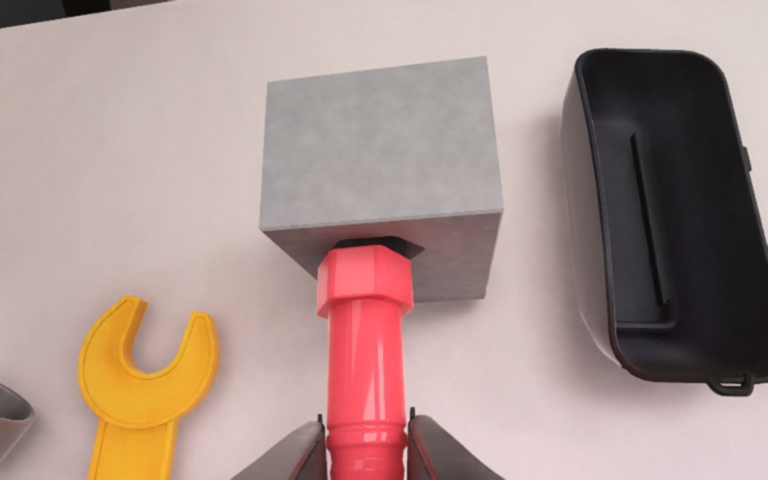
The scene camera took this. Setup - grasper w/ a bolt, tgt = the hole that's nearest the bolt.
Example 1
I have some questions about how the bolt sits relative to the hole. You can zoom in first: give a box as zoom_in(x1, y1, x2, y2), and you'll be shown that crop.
zoom_in(180, 130, 530, 480)
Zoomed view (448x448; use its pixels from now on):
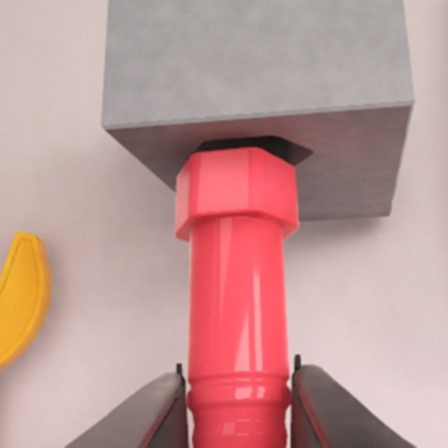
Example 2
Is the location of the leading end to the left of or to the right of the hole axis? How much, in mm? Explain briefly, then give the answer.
Leading end at (235, 172), hole at (249, 156)
Gap along the axis ≈ 3.4 mm
Pushed straight in, it lands at (235, 154)
Its miss has a component of 14.7 px to the left
Scale that way ≈ 5.69 px/mm
Offset = 14.7 / 5.69 = 2.6 mm
So: 2.6 mm left
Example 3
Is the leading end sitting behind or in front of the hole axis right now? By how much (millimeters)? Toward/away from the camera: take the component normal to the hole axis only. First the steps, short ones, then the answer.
Leading end at (235, 172), hole at (249, 156)
Gap along the axis ≈ 3.4 mm
Pushed straight in, it lands at (235, 154)
Its miss has a component of 2.8 px toward the viewer
Scale that way ≈ 1.73 px/mm
Offset = 2.8 / 1.73 = 1.6 mm
So: 1.6 mm in front
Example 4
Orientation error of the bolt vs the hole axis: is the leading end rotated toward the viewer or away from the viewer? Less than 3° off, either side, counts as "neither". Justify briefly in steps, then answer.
If it were straight, the bolt would be seen about 74° from end-on
It's seen about 65° from end-on
Its back end leans 74 - 65 = 9° toward the viewer, so its leading end points away from the viewer
So: away
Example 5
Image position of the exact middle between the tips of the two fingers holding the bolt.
(238, 405)
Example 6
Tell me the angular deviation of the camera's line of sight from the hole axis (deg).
72
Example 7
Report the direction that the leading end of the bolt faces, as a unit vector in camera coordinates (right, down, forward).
[-0.03, -0.89, 0.46]
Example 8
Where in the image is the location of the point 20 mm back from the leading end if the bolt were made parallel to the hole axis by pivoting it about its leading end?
(237, 290)
